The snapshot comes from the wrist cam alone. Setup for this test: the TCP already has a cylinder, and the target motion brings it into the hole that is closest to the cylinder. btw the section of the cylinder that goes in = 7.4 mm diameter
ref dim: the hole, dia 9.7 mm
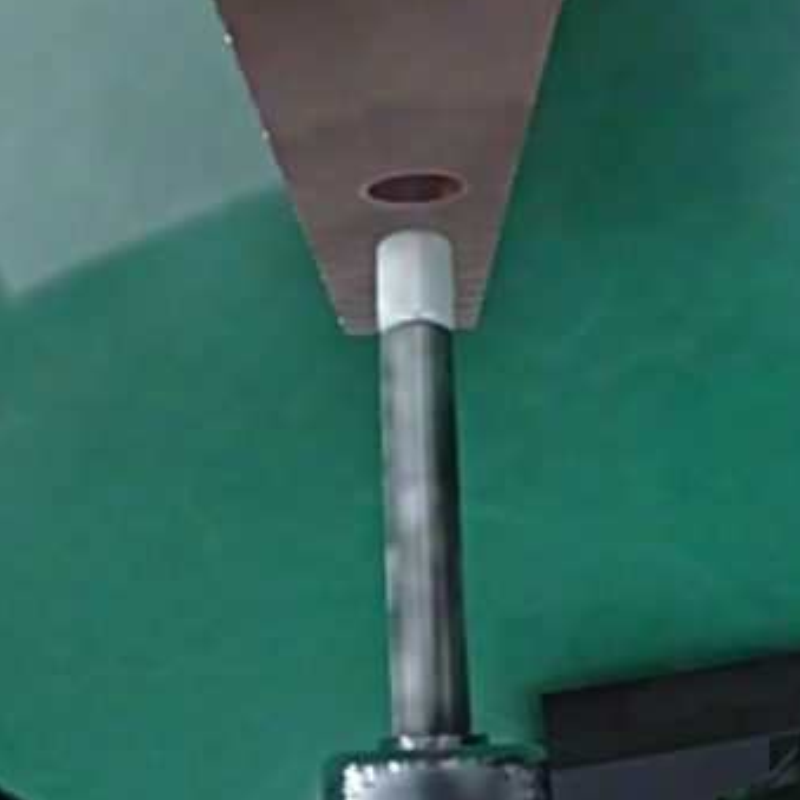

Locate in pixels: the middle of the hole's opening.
(414,189)
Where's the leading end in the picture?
(414,243)
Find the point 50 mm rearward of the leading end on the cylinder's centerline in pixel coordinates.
(433,747)
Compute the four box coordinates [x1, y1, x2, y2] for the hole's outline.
[367, 173, 462, 203]
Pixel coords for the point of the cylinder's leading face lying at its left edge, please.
(377,245)
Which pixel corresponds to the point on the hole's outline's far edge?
(415,203)
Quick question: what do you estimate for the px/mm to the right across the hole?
9.8
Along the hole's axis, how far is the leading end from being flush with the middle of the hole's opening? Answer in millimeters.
6 mm
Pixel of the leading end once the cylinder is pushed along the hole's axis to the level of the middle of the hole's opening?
(411,190)
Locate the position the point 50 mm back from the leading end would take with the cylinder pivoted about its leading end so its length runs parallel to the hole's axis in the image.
(447,735)
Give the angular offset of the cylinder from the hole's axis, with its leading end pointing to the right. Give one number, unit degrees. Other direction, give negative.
1
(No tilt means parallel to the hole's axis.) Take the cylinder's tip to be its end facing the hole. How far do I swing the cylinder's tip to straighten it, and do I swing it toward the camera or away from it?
12°, toward the camera
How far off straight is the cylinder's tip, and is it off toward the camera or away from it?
12°, away from the camera
